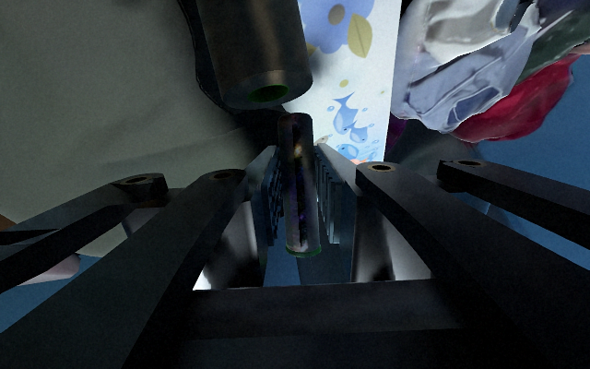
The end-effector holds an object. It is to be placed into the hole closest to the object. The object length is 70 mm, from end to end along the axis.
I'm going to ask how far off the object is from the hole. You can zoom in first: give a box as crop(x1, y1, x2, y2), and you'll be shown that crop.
crop(180, 60, 380, 260)
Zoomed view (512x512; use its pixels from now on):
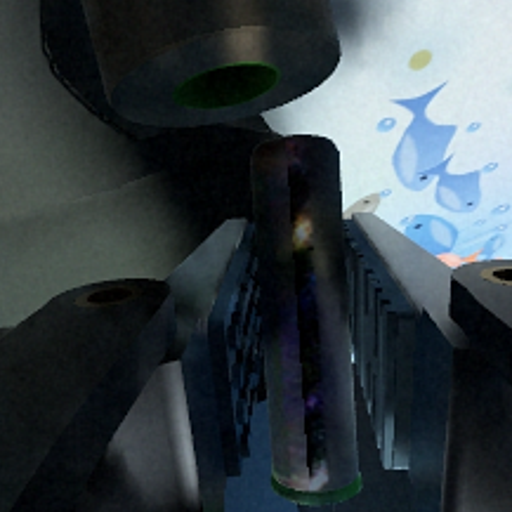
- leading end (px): (294, 147)
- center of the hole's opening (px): (228, 88)
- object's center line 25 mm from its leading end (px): (300, 273)
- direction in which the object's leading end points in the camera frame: [-0.05, -1.00, -0.07]
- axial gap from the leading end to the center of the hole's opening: 12.2 mm
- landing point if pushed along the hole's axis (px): (280, 84)
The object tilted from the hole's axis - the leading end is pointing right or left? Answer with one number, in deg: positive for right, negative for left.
10
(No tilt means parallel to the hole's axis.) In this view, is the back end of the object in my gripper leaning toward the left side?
Yes
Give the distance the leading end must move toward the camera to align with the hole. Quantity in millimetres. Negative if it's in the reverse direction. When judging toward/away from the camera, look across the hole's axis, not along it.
4.7
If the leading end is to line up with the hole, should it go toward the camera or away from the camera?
toward
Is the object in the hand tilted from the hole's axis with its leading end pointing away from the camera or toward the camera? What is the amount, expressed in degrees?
away, 4°
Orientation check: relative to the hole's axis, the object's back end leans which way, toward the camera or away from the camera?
toward
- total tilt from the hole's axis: 10°
